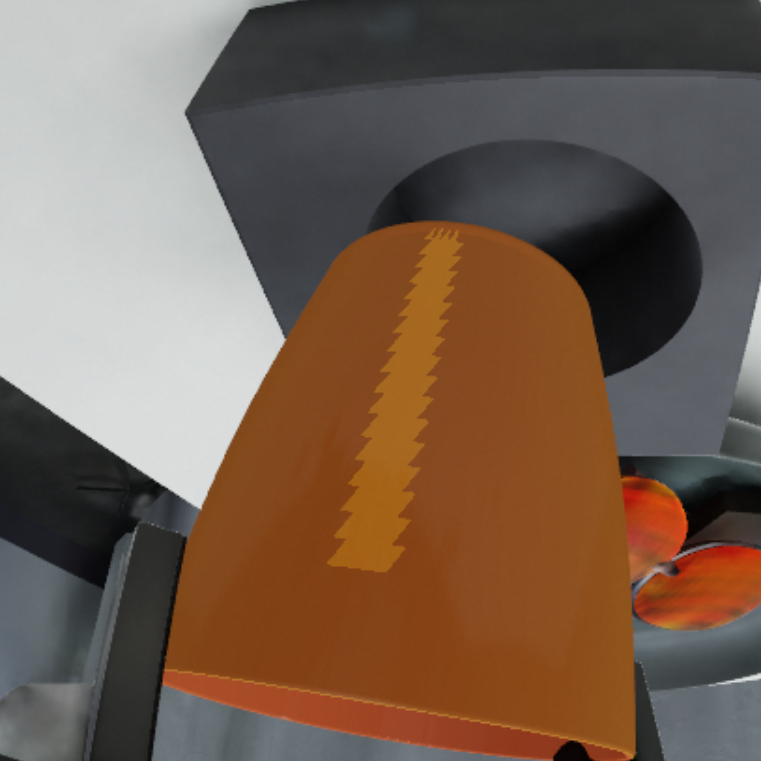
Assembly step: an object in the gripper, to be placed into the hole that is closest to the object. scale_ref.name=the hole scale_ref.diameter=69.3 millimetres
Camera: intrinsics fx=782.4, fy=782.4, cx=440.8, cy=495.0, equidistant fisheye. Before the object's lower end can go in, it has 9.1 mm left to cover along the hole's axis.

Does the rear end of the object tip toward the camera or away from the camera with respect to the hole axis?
away

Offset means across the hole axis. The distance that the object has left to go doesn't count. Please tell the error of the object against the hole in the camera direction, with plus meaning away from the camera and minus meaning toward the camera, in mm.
-0.9 mm

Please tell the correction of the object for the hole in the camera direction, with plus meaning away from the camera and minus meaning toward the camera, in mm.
+0.9 mm

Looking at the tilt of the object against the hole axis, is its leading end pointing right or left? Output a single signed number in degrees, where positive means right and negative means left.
3.6

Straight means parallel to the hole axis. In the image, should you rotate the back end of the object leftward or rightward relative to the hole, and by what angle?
Rightward, 3.6°
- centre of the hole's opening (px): (531, 282)
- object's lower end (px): (457, 306)
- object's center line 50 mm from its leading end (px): (414, 553)
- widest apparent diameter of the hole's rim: 342 px
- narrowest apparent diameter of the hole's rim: 246 px
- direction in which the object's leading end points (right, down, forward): [0.15, -0.92, 0.36]
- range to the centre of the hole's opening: 15.9 cm
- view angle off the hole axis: 44.5 deg
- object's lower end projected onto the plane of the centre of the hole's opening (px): (461, 273)
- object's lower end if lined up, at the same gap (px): (530, 314)
